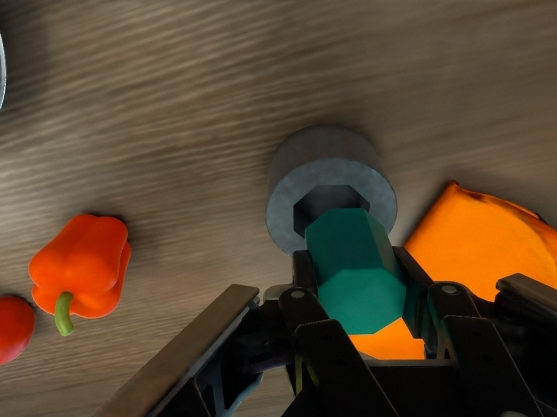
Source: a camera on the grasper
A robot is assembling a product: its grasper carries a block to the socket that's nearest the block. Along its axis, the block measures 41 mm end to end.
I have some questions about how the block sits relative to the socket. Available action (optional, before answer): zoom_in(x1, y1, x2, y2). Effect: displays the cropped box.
zoom_in(230, 190, 410, 370)
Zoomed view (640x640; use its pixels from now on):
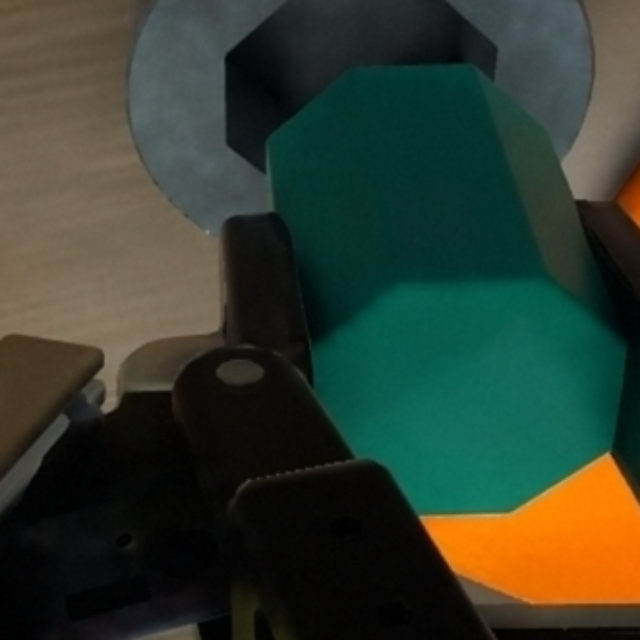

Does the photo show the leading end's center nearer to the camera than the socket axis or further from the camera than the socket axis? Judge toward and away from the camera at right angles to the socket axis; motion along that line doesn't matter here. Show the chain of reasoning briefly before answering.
Leading end at [402, 178], socket at [358, 97]
Gap along the axis ≈ 13.7 mm
Pushed straight in, it lands at [389, 118]
Its miss has a component of 26.2 px further from the camera
Scale that way ≈ 5.72 px/mm
Offset = 26.2 / 5.72 = 4.6 mm
Answer: further

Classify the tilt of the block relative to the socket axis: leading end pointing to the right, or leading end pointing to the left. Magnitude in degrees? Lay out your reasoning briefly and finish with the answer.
Leading end at [402, 178]
30 mm back along its center line: [441, 338]
If it were straight, that would be at [439, 341]
The difference has a component of 2.8 px to the right
At about 8.8 px/mm, that's 2.8 / 8.8 = 0.3 mm
Its tail end leans asin(0.3 / 30) = 1° that way, so its leading end points to the left
Answer: left, 1 degree
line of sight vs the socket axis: 36 degrees
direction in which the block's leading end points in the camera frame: [-0.01, -0.54, 0.84]
